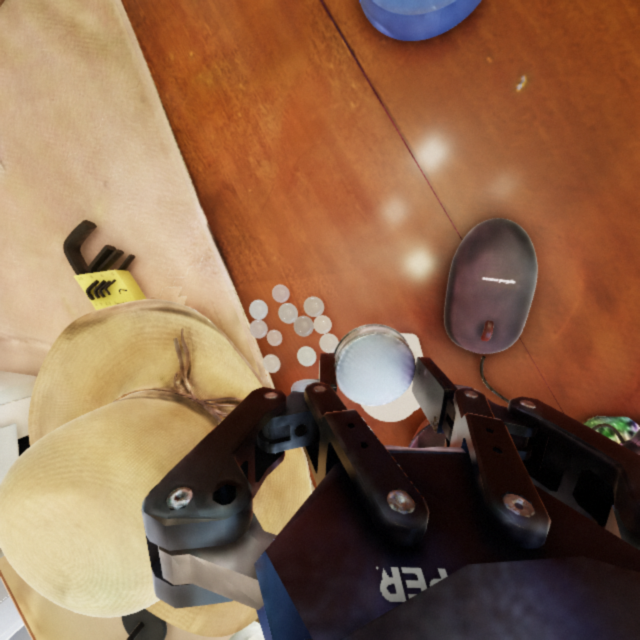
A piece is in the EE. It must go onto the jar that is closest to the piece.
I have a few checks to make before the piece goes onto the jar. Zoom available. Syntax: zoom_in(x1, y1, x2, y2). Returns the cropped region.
zoom_in(250, 250, 450, 450)
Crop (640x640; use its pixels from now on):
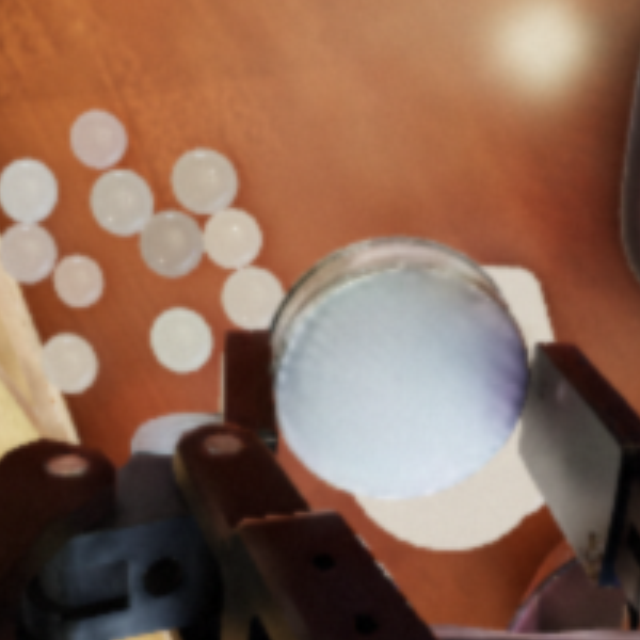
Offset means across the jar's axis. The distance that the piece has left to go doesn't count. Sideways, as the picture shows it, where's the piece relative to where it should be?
Too far left
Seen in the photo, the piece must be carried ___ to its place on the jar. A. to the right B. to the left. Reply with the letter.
A
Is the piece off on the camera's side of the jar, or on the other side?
the camera's side
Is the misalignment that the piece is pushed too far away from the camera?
No
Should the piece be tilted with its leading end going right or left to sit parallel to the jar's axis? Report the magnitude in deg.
Right, 17.7°
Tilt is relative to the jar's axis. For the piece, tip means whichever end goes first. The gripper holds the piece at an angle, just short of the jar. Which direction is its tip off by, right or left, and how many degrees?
Left, 17.7 degrees
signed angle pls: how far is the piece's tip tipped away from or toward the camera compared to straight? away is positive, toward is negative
-8.0°
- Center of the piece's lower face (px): x=389, y=356
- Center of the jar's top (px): x=440, y=451
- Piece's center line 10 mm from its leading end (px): x=399, y=383
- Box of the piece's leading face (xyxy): [263, 235, 514, 469]
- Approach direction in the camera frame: [0.26, -0.11, 0.96]
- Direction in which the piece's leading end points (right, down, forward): [-0.02, -0.31, 0.95]
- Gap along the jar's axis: 13.6 mm
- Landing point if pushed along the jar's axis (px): x=396, y=339
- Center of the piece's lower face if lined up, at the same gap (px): x=436, y=478
